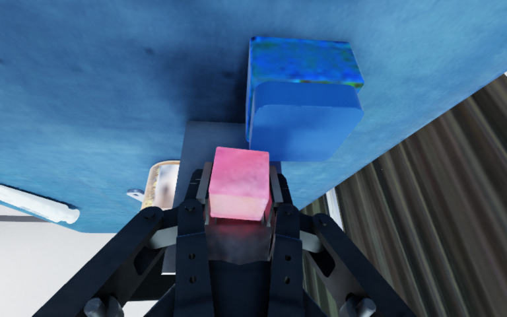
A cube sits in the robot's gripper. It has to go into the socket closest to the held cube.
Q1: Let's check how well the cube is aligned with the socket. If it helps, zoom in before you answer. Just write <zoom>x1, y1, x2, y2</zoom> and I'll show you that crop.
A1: <zoom>180, 140, 280, 240</zoom>
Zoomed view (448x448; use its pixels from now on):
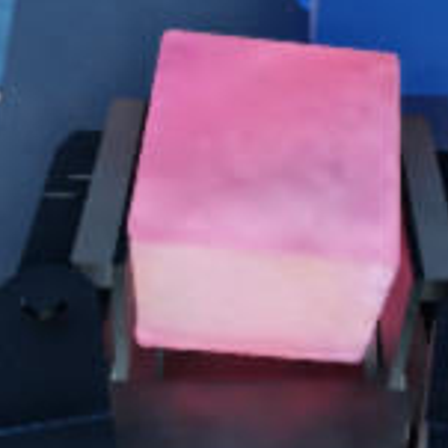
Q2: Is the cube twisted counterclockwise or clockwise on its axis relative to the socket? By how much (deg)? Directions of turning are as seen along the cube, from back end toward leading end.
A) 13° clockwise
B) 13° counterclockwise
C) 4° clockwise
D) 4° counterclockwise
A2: C
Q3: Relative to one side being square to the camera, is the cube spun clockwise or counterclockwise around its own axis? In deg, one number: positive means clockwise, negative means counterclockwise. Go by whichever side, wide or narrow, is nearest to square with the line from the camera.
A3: -2
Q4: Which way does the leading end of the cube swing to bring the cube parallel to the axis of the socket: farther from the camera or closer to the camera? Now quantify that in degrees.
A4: farther, 8°
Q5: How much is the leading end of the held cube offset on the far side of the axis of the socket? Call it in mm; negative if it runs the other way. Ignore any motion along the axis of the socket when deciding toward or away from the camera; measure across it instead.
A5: 0.2
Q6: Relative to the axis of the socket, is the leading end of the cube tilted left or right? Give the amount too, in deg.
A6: left, 1°
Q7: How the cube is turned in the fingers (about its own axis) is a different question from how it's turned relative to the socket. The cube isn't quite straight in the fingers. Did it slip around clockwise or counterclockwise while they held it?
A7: It slipped around clockwise, 3 degrees.
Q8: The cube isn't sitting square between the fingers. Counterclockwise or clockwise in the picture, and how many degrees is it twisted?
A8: Clockwise, 3°
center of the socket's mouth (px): [269, 271]
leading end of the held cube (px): [258, 253]
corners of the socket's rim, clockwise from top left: [169, 172], [369, 176], [377, 379], [155, 379]
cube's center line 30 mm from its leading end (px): [271, 158]
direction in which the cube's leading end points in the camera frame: [-0.12, 0.59, 0.80]
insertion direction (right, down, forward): [-0.10, 0.48, 0.87]
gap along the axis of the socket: 8.5 mm
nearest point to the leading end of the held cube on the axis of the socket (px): [271, 256]
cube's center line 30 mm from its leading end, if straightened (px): [265, 185]
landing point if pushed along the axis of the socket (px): [257, 269]
